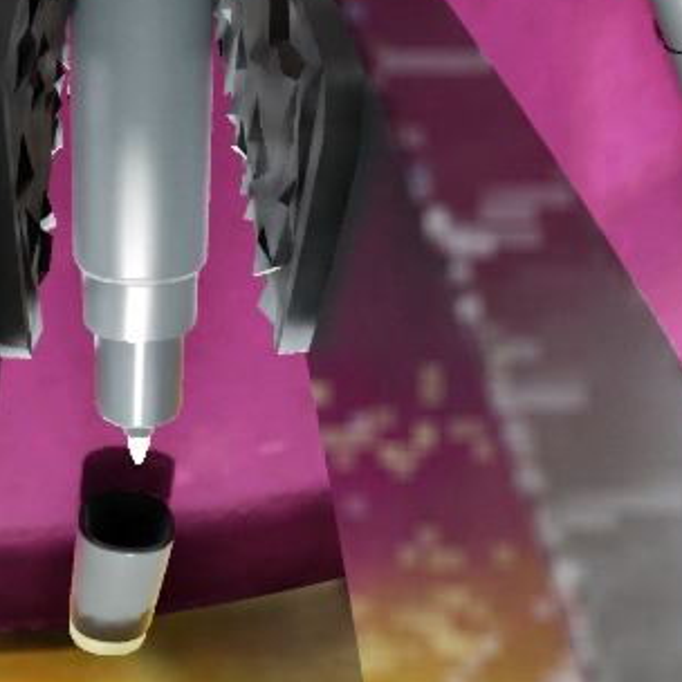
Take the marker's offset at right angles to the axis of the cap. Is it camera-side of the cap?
Yes.
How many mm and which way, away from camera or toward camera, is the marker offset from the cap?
6.8 mm toward the camera.
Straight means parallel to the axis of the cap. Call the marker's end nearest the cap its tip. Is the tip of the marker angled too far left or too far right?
Too far right
